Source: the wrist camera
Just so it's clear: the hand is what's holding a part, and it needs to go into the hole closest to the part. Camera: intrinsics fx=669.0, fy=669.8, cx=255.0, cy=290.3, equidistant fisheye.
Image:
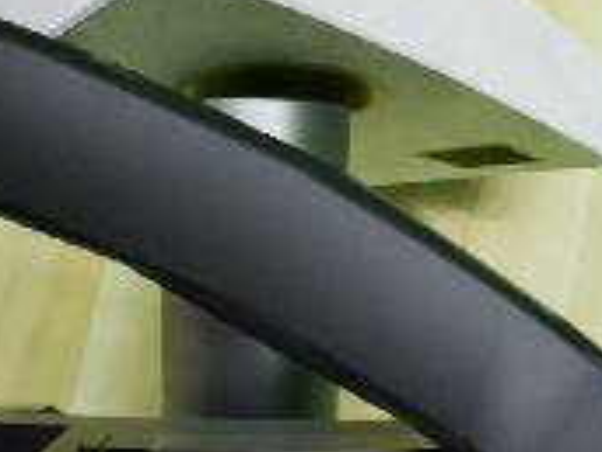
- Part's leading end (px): [256, 108]
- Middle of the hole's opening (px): [281, 95]
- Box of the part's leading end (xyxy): [163, 94, 350, 118]
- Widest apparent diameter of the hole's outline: 187 px
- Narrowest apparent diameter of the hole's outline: 51 px
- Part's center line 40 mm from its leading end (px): [251, 339]
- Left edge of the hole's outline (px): [188, 94]
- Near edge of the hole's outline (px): [284, 66]
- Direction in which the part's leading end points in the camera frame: [0.03, -0.99, -0.15]
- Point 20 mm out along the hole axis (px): [279, 208]
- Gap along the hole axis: 3.2 mm
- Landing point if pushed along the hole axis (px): [257, 90]
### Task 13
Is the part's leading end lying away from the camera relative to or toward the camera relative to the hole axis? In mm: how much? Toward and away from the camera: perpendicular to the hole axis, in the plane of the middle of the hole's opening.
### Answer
Can't tell exactly from this view: probably between 8.0 mm toward and 2.0 mm away. A closer look or another angle would help.
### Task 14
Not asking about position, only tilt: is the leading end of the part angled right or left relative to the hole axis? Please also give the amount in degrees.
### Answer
0 deg
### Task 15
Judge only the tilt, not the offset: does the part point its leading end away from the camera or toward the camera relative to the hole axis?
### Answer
Toward
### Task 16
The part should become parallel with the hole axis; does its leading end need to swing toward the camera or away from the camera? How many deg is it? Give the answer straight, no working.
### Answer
Away, 8 deg
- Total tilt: 8 deg
